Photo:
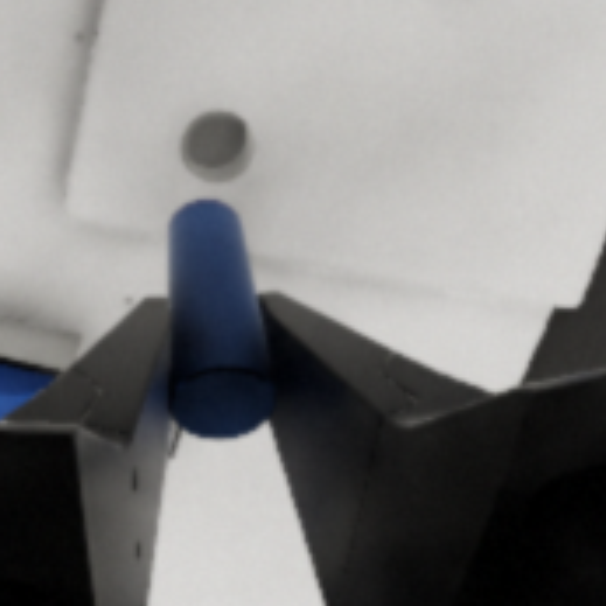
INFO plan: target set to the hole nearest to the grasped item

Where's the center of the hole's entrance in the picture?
[217, 147]

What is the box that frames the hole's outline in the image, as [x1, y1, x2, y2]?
[180, 110, 253, 182]

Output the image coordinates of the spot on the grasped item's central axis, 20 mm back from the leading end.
[211, 287]

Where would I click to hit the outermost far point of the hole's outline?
[228, 181]

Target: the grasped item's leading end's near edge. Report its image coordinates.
[194, 199]

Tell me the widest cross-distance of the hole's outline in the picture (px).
74

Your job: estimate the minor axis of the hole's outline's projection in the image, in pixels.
71

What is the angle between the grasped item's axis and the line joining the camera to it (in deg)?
31

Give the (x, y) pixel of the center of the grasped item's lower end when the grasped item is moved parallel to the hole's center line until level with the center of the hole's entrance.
[200, 208]

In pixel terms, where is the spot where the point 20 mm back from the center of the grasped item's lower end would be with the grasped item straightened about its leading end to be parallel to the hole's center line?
[213, 269]

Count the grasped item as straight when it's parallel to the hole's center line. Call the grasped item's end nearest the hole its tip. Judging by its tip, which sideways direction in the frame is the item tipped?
Right

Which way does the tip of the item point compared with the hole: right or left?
Right

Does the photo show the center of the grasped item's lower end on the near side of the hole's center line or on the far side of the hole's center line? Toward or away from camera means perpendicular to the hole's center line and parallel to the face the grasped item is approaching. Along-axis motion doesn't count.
far side

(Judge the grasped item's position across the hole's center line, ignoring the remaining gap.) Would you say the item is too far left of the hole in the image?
Yes

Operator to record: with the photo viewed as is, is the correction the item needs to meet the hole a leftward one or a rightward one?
Rightward

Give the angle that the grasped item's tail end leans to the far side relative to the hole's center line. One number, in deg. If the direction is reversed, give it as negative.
+10

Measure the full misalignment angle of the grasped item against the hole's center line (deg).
11

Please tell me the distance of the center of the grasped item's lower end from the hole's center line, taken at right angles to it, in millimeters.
15
